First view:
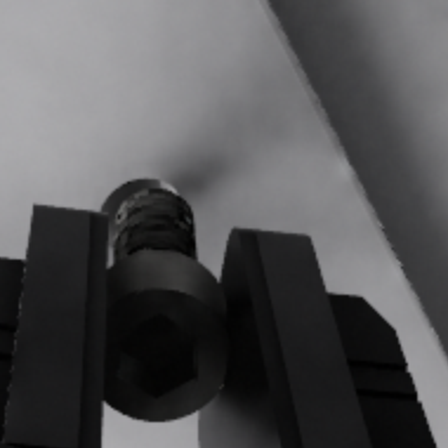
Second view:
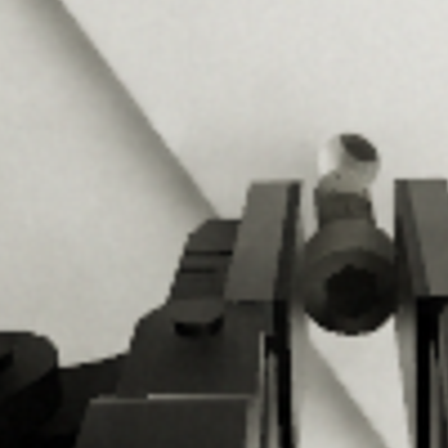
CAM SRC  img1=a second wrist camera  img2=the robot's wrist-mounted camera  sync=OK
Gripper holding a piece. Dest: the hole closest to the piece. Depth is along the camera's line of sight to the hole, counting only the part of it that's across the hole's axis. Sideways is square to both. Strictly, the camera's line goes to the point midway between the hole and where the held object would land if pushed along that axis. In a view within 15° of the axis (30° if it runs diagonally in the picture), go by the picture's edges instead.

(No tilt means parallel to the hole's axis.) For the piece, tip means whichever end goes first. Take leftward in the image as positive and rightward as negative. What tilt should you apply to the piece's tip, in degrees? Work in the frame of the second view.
-15°
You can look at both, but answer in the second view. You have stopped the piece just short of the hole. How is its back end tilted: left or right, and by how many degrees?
Right, 15°
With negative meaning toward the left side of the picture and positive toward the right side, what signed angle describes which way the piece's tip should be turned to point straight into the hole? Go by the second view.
+15°
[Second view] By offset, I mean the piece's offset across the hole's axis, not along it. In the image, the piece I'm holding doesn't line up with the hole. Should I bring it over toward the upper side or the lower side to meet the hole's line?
upper
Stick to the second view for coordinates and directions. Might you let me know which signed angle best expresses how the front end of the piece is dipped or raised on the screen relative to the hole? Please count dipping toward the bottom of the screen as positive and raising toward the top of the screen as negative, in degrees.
-6°
